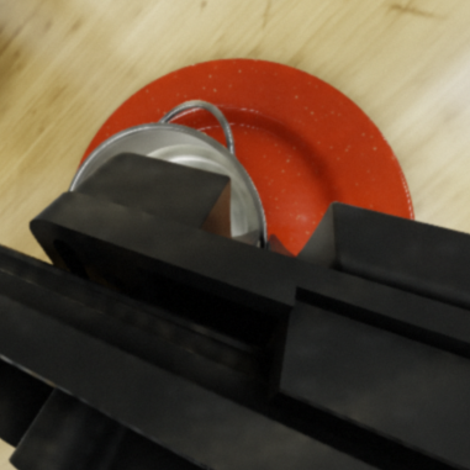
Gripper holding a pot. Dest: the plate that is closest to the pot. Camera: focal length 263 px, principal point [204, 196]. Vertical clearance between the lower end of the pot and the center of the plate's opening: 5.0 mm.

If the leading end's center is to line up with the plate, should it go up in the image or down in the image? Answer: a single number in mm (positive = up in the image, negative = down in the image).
0.4

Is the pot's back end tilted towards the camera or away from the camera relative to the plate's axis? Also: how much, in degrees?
2° away

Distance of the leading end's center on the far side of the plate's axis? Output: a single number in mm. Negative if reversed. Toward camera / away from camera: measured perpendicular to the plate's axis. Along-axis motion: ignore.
17.2

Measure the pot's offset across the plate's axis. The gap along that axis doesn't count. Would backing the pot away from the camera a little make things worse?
Yes

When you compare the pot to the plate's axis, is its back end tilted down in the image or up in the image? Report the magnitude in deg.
6° down

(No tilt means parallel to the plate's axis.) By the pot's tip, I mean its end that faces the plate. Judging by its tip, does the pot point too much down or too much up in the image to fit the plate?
up
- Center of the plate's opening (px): [211, 225]
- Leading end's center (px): [187, 225]
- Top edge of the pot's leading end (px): [186, 157]
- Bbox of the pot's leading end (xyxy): [127, 157, 256, 294]
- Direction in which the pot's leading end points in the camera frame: [0.29, 0.01, 0.96]
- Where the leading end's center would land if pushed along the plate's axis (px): [189, 225]
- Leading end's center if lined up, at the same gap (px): [210, 225]
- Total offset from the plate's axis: 17.2 mm
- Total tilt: 6°
